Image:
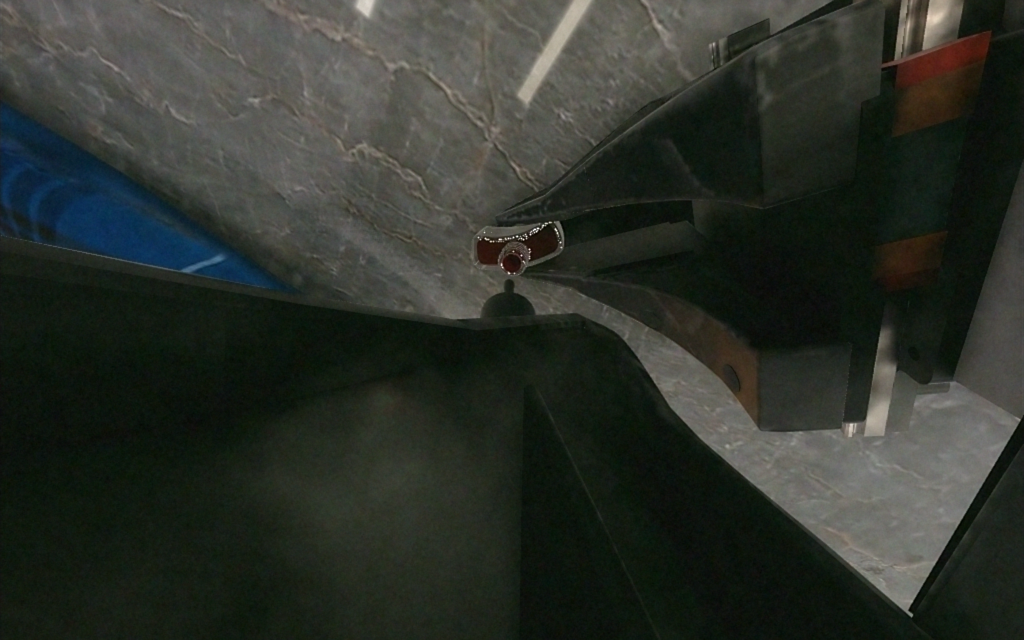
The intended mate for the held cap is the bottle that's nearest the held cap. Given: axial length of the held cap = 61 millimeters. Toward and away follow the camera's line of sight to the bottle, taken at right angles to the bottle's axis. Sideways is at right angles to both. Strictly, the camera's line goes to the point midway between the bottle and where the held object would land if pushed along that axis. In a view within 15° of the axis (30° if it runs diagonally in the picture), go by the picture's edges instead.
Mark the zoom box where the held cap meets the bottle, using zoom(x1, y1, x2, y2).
zoom(450, 240, 550, 340)
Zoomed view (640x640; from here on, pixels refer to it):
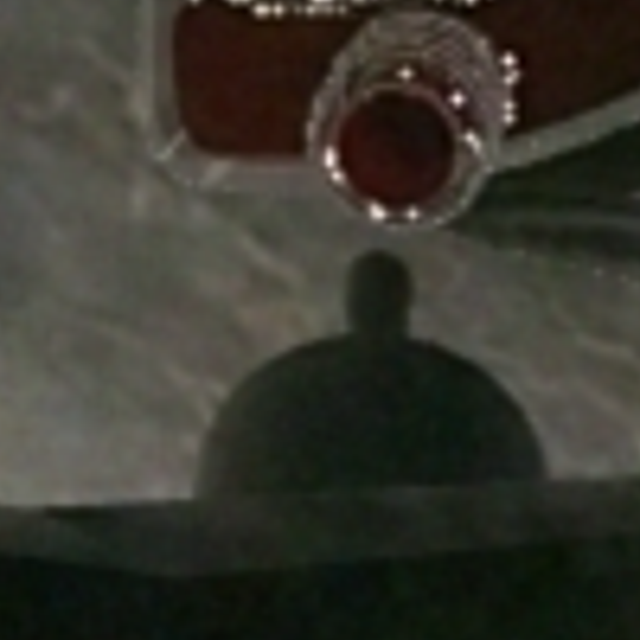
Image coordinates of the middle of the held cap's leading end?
(377, 274)
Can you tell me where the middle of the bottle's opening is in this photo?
(395, 150)
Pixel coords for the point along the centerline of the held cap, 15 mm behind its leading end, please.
(372, 396)
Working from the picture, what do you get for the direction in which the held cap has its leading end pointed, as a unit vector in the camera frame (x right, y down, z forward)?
[0.01, -0.48, 0.88]
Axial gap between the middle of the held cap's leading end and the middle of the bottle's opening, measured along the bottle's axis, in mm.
21.0 mm
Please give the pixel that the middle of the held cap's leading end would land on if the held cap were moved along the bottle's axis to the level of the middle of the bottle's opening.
(423, 150)
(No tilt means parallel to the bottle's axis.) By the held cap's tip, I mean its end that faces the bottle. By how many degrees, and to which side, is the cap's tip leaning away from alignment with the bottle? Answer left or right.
6.7 degrees, left
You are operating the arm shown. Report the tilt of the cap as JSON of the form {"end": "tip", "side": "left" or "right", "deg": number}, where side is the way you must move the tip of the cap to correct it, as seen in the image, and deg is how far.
{"end": "tip", "side": "right", "deg": 6.7}
